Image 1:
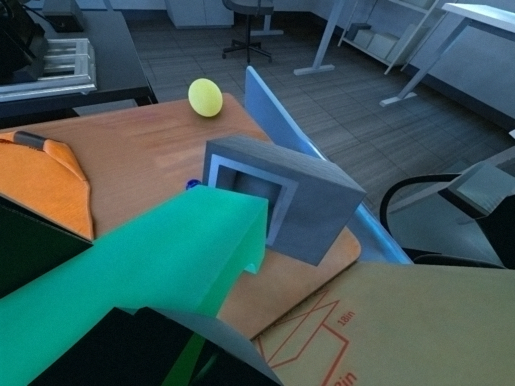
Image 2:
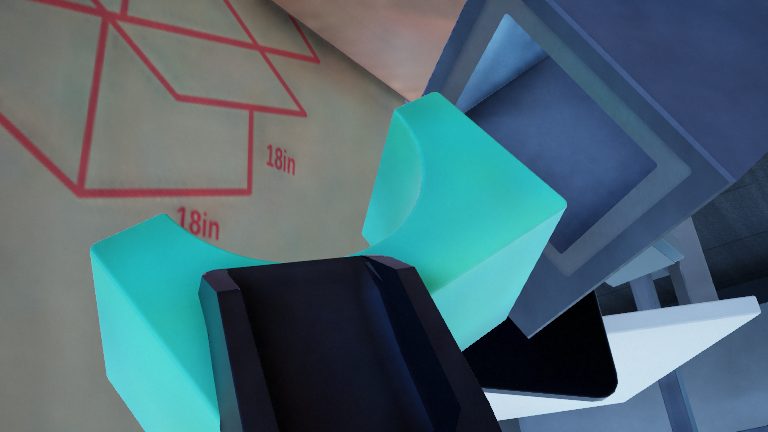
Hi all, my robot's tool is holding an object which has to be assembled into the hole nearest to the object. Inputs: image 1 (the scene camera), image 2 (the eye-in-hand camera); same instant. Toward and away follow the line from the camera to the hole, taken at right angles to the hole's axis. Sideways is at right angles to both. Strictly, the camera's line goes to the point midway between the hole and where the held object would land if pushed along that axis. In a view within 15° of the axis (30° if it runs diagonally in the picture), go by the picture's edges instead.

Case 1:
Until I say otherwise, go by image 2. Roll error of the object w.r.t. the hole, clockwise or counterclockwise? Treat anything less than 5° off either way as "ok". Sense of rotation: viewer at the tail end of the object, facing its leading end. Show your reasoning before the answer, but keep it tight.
Across its leading end, its midline runs from (416, 155) to (537, 265)
Matched to the hole, that would run from (421, 143) to (528, 276)
So it's rolled about 13° counterclockwise
Answer: counterclockwise
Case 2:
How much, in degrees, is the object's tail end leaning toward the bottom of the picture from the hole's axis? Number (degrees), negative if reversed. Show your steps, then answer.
Leading end at (473, 208)
50 mm back along its center line: (221, 356)
If it were straight, that would be at (231, 395)
The difference has a component of 36.7 px toward the top of the picture
At about 7.35 px/mm, that's 36.7 / 7.35 = 5.0 mm
Its tail end leans asin(5.0 / 50) = 6° that way, so its leading end points toward the bottom of the picture
Answer: -6
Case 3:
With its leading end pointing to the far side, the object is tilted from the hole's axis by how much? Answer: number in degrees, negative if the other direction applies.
8
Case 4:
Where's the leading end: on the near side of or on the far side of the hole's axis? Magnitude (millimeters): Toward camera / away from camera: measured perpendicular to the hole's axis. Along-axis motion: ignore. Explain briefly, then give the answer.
Image 2: leading end at (473, 208), hole at (536, 144)
Image 1: leading end at (232, 220), hole at (244, 204)
Let g be the gap along the axis, d the offset away from image 2's camera, and s the offset downward in image 2
s ≈ 2.3 mm
In image 2 it looks 14.5 mm out along the axis: 0.79 g + 0.62 d - 0.01 s = 14.5
In image 1 it looks -0.9 mm across the axis (right is positive): 1.0 d - 0.07 s = -0.9
Solving: g = 19.0 mm, d = -0.7 mm
Answer: 0.7 mm to the near side
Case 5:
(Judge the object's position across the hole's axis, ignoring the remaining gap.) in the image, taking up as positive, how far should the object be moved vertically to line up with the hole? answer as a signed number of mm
+2.3 mm
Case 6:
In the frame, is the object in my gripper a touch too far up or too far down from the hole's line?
down
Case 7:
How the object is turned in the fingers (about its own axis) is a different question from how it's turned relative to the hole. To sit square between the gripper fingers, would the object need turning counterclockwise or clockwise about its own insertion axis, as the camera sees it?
Clockwise
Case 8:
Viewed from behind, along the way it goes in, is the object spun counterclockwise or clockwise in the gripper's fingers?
counterclockwise
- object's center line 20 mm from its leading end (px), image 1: (201, 256)
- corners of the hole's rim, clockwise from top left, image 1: (218, 164), (287, 187), (267, 238), (210, 218)
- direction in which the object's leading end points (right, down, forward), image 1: [0.36, -0.42, 0.83]
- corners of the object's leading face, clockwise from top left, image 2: (436, 88), (571, 202), (508, 318), (398, 212)
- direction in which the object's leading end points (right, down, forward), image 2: [0.73, -0.40, 0.55]
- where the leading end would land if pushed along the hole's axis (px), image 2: (546, 152)
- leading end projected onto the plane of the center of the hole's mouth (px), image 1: (245, 200)
